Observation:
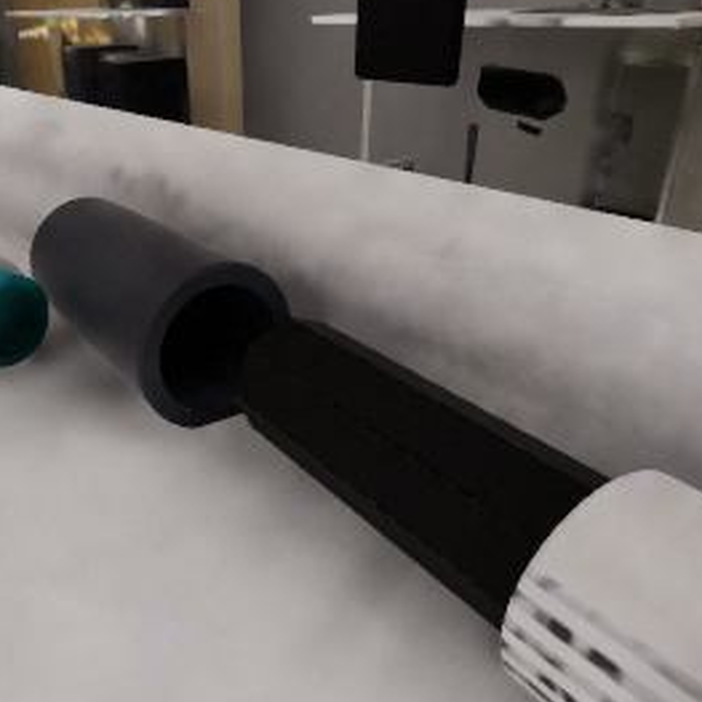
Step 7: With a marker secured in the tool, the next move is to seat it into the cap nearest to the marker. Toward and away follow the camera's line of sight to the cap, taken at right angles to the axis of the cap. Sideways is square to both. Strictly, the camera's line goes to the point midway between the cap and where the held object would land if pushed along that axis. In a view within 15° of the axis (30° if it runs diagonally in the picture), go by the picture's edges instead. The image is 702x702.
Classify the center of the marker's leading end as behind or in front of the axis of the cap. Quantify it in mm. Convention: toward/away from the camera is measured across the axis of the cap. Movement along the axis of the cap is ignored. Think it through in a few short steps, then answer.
Leading end at [287, 375], cap at [218, 349]
Gap along the axis ≈ 7.4 mm
Pushed straight in, it lands at [252, 351]
Its miss has a component of 29.0 px away from the viewer
Scale that way ≈ 6.83 px/mm
Offset = 29.0 / 6.83 = 4.2 mm
=> behind, 4.2 mm
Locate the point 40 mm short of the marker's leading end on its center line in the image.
[606, 592]
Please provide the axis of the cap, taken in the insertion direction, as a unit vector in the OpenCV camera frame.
[-0.53, -0.43, 0.73]
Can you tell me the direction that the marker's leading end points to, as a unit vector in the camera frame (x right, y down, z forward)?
[-0.51, -0.43, 0.74]
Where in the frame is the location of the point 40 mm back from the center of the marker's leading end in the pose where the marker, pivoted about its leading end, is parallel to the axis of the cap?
[612, 590]
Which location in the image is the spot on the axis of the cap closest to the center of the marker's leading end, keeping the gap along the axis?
[253, 373]
